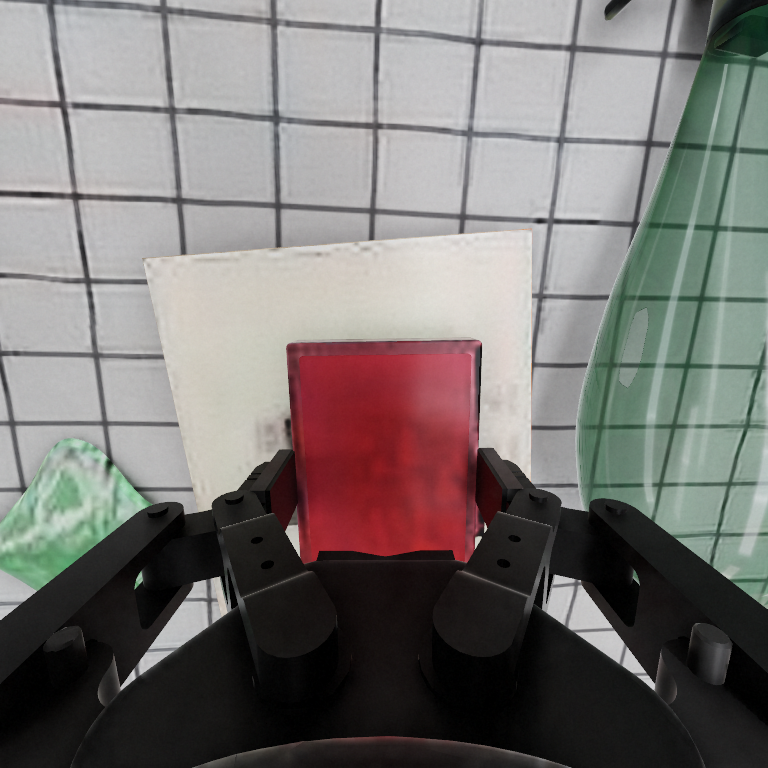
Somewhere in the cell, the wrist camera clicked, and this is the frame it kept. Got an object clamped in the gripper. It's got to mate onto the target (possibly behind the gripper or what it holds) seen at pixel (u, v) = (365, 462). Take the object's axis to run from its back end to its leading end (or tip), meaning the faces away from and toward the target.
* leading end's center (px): [386, 477]
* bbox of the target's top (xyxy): [138, 225, 533, 654]
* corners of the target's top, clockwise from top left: [138, 257], [533, 225], [531, 613], [228, 654]
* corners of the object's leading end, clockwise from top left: [293, 339], [475, 336], [465, 596], [310, 598]
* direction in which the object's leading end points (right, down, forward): [0.00, -0.20, 0.98]
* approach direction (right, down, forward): [-0.07, -0.22, 0.97]
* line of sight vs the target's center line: 25 degrees
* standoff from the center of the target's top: 18.9 mm
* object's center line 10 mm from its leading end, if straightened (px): [388, 489]
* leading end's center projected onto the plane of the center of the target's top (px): [383, 459]
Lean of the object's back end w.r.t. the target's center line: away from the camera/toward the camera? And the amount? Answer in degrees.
toward, 1 degree
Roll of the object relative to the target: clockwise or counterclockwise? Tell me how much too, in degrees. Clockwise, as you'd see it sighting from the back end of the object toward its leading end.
clockwise, 4 degrees
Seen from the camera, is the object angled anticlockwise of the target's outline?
No
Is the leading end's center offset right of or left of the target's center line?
right
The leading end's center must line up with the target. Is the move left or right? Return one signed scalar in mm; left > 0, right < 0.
9.0
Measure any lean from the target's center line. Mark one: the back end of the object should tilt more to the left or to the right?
right
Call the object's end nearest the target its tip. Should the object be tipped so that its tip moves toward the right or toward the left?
Its tip should move toward the left.
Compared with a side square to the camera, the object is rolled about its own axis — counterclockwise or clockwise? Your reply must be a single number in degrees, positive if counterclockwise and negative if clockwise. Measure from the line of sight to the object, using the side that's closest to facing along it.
0
